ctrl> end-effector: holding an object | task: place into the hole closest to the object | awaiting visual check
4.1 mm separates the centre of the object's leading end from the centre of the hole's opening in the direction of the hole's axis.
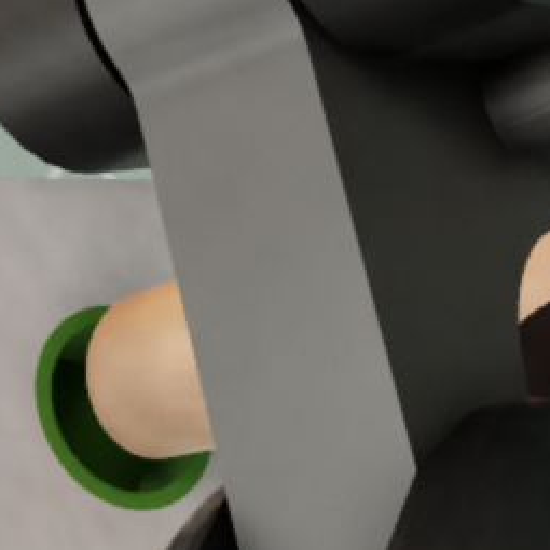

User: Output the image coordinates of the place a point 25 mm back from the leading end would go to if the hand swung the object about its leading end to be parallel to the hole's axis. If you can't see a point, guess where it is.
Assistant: (243, 307)
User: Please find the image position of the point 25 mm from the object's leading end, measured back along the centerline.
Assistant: (261, 346)
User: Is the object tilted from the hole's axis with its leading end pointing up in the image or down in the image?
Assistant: up
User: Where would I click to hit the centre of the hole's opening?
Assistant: (128, 404)
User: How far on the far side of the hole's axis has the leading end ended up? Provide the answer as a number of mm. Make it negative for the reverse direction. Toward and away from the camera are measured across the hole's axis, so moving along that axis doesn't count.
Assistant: +1.1
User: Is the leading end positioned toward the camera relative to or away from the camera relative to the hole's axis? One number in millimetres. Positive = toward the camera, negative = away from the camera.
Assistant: -1.1
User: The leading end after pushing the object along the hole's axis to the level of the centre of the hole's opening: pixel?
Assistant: (124, 387)
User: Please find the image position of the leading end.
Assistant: (140, 377)
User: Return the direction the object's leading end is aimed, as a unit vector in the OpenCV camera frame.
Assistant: [-0.80, 0.31, 0.51]
